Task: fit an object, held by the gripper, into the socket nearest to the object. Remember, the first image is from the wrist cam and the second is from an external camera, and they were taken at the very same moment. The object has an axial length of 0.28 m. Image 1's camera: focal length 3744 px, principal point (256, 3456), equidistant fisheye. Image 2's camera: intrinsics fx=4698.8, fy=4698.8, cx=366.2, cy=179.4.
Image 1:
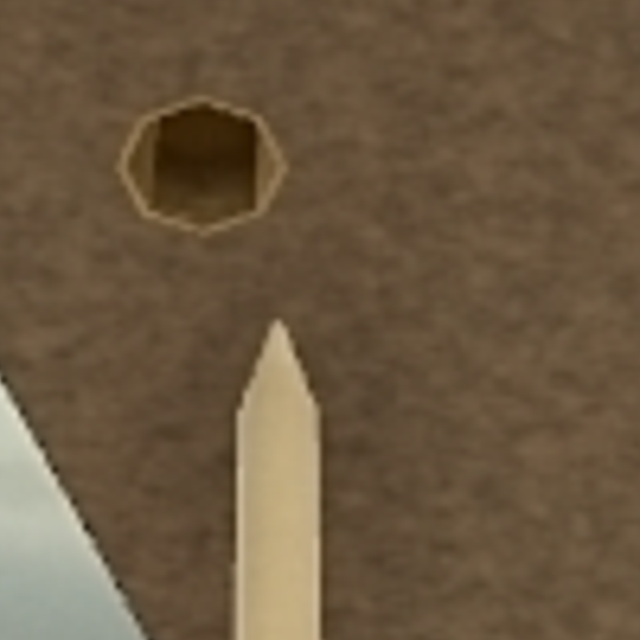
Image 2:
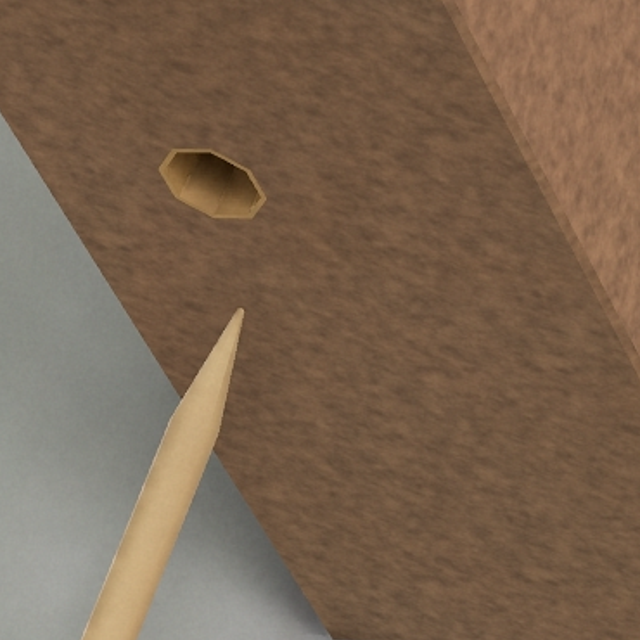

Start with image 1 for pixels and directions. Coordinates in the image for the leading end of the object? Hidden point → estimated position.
(277, 324)
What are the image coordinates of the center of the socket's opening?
(201, 166)
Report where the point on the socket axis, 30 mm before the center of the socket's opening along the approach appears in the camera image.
(188, 343)
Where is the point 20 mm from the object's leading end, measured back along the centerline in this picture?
(277, 474)
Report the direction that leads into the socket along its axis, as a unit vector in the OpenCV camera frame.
[0.01, -0.94, 0.33]
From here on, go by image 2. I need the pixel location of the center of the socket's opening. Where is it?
(212, 184)
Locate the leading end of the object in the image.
(240, 310)
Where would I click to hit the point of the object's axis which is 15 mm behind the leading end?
(182, 455)
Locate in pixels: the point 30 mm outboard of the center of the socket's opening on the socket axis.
(87, 463)
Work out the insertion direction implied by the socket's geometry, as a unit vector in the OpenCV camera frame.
[0.32, -0.76, 0.56]
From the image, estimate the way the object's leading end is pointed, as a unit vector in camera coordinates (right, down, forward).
[0.31, -0.80, 0.51]
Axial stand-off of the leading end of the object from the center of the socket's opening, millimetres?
6 mm
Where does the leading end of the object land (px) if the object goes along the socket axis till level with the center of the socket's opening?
(263, 259)
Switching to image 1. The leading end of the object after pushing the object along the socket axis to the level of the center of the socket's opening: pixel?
(278, 292)
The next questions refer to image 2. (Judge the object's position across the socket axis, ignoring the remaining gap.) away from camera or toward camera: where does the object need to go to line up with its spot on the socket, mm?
toward camera, 8 mm
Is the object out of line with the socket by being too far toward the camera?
No
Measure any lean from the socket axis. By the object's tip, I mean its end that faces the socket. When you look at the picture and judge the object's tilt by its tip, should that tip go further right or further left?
The tip should go further right.
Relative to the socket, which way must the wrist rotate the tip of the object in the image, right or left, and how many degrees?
Right, 2 degrees
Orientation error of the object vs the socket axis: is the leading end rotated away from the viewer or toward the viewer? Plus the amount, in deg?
toward, 4°
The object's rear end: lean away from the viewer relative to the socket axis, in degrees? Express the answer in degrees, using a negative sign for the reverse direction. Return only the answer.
4
